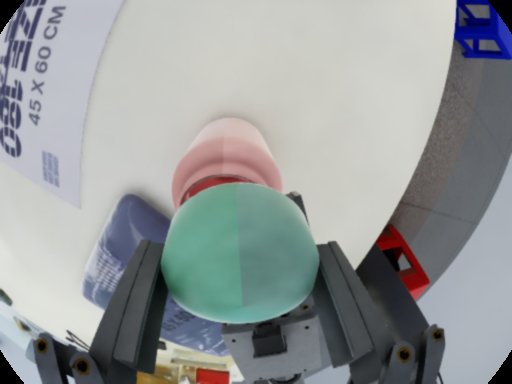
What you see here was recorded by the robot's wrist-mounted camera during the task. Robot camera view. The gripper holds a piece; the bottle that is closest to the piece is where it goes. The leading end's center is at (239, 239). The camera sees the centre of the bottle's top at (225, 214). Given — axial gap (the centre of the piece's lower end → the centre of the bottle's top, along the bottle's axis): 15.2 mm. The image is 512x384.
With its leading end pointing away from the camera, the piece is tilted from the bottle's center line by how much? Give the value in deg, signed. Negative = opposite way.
0
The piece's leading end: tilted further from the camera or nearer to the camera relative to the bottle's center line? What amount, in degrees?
0°
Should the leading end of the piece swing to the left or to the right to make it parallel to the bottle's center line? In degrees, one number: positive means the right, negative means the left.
0
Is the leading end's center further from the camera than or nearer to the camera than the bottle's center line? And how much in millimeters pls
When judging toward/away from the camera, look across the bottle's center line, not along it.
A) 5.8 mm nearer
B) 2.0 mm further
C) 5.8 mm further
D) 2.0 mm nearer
C
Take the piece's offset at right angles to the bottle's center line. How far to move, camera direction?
5.8 mm toward the camera.
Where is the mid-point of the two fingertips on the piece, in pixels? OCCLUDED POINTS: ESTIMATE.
(239, 247)
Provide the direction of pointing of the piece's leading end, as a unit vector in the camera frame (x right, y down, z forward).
[-0.10, -0.49, 0.87]
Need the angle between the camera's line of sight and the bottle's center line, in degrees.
35
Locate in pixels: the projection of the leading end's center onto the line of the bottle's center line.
(224, 231)
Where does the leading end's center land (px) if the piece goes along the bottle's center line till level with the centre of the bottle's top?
(238, 222)
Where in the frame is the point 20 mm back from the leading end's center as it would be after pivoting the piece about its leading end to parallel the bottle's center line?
(240, 268)
